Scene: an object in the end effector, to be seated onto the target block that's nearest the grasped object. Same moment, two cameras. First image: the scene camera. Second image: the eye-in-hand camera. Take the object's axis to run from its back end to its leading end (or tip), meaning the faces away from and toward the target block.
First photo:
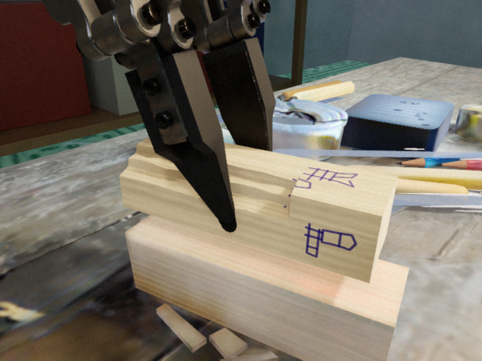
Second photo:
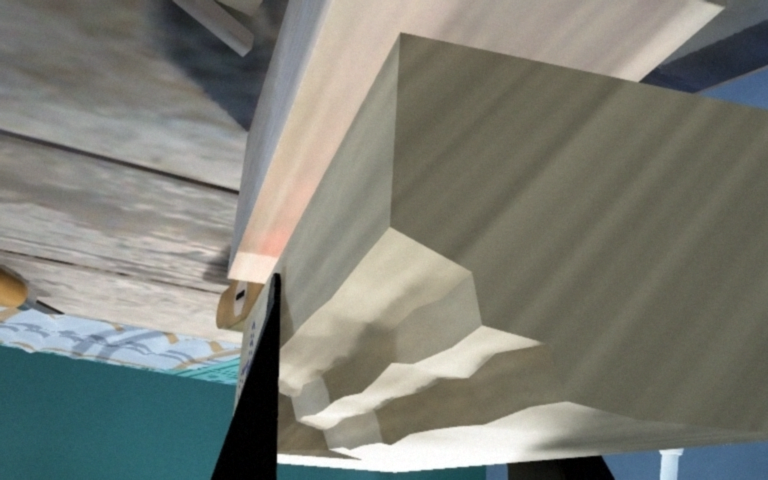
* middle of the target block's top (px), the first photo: (257, 248)
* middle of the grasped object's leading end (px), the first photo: (247, 219)
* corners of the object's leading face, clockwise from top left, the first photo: (123, 206), (167, 178), (386, 235), (369, 283)
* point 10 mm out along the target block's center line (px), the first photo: (257, 227)
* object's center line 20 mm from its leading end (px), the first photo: (247, 173)
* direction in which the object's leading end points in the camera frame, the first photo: [-0.01, 0.90, 0.44]
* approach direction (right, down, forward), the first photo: [0.00, 0.90, 0.44]
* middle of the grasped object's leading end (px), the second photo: (401, 260)
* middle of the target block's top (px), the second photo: (377, 198)
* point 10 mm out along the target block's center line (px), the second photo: (372, 267)
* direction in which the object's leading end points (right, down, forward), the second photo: [0.06, -0.95, 0.32]
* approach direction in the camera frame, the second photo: [0.07, -0.94, 0.32]
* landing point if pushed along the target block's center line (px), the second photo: (406, 187)
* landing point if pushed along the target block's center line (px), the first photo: (246, 241)
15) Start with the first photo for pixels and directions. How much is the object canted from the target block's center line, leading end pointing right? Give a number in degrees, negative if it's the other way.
0
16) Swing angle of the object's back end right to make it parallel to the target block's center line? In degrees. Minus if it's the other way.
0
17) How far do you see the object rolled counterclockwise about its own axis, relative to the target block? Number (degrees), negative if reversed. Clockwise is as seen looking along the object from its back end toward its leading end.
0
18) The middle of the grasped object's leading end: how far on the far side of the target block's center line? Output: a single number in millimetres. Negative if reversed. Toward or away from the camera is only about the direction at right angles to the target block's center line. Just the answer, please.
+4.7
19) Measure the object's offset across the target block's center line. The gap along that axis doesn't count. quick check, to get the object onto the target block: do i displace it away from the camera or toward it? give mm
toward the camera, 4.7 mm
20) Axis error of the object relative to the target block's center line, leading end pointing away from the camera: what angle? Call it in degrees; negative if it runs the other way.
0
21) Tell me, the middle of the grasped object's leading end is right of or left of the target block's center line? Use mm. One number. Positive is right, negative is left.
-4.1
